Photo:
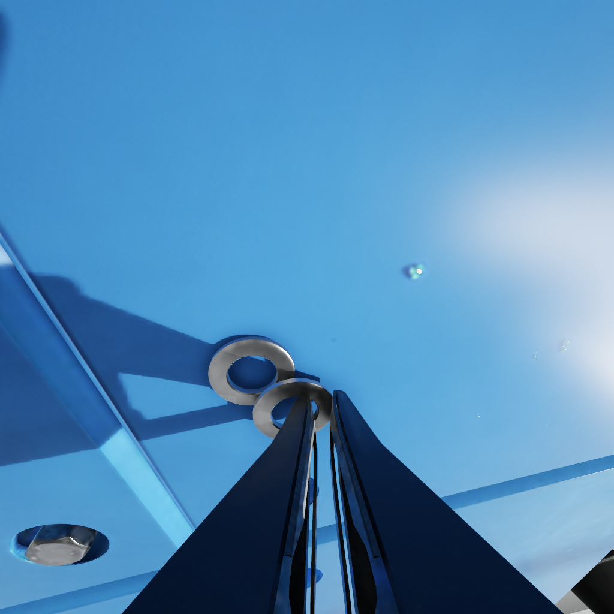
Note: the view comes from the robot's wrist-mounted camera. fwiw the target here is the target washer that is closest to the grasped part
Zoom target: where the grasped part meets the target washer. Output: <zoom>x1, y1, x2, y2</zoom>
<zoom>170, 280, 410, 520</zoom>
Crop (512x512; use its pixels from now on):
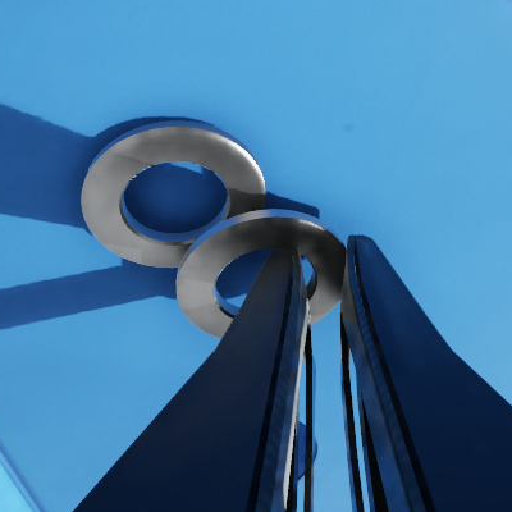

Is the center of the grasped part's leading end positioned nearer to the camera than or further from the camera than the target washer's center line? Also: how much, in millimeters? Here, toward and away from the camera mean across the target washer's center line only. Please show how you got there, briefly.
Leading end at (264, 273), target washer at (176, 205)
Gap along the axis ≈ 3.6 mm
Pushed straight on, it lands at (261, 257)
Its miss has a component of 61.0 px further from the camera
Scale that way ≈ 4.32 px/mm
Offset = 61.0 / 4.32 = 14.1 mm
=> Further, 14.1 mm

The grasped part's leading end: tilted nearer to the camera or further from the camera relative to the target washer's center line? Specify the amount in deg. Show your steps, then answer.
If it were straight, the grasped part would be seen about 49° from end-on
It's seen about 49° from end-on
Its rear end leans 49 - 49 = 0°
=> 0°

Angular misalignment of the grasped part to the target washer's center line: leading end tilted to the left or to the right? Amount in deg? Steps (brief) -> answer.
Leading end at (264, 273)
10 mm back along its center line: (271, 324)
If it were straight, that would be at (271, 324)
The difference has a component of 0.3 px to the right
At about 6.31 px/mm, that's 0.3 / 6.31 = 0.0 mm
Its rear end leans asin(0.0 / 10) = 0° that way
=> 0°

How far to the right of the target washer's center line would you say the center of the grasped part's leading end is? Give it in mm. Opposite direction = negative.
14.2

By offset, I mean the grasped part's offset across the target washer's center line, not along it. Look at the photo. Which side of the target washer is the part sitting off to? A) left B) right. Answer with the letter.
B
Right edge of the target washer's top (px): (266, 196)
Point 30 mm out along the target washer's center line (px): (167, 382)
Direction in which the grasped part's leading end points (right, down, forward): [-0.16, -0.45, 0.88]
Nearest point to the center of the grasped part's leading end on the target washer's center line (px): (175, 220)
